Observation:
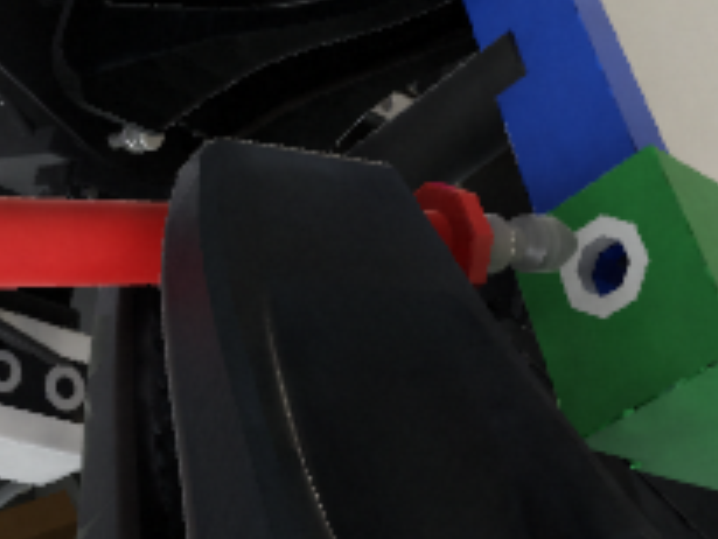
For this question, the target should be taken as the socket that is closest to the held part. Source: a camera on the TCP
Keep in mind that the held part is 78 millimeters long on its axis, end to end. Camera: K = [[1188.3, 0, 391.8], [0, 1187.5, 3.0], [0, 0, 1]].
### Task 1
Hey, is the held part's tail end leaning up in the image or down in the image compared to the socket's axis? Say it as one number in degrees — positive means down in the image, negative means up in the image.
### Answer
15

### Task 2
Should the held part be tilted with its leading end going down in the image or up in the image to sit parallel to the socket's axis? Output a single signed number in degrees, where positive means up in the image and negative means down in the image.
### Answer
-15

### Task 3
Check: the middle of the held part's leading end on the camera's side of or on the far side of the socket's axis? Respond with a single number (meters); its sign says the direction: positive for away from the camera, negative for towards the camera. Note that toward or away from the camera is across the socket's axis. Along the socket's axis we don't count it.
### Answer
0.000

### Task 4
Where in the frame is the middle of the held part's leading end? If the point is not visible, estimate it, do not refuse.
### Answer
(567, 243)

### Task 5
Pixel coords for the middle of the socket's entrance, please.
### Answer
(603, 266)

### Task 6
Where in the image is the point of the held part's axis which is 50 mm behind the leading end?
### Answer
(181, 242)

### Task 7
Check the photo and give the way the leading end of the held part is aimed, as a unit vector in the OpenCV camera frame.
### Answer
[0.72, 0.14, 0.68]

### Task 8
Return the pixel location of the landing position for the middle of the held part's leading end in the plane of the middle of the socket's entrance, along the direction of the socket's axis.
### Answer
(604, 260)

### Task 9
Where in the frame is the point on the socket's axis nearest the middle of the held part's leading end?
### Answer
(566, 249)
